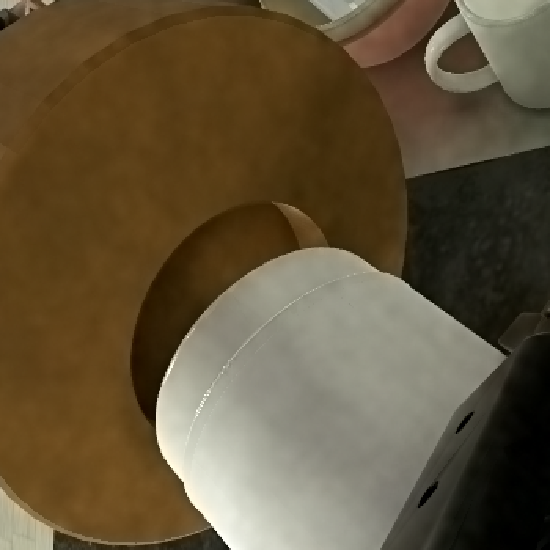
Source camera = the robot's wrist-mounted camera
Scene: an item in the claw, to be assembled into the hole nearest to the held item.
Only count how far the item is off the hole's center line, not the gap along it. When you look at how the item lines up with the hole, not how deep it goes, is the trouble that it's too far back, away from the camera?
No
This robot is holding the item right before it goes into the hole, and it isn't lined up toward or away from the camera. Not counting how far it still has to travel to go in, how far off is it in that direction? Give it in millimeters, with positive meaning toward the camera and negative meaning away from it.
+5.7 mm
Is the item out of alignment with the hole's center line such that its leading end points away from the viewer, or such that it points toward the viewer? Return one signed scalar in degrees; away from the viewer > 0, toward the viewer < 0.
-3
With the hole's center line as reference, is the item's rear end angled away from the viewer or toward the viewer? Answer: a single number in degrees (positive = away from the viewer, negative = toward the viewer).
+3
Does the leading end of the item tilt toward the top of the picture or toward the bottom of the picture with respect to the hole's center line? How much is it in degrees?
9 deg up
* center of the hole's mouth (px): [248, 338]
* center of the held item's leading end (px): [273, 372]
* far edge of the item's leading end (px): [327, 403]
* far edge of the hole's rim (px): [308, 378]
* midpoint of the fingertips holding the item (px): [425, 491]
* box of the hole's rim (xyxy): [131, 201, 336, 448]
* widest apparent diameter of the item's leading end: 273 px
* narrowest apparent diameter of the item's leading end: 158 px
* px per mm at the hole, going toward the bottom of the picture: 3.7
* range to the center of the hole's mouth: 14.9 cm
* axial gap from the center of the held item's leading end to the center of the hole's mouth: 18.0 mm
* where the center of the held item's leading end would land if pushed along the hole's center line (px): [228, 342]
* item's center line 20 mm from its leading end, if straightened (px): [331, 410]
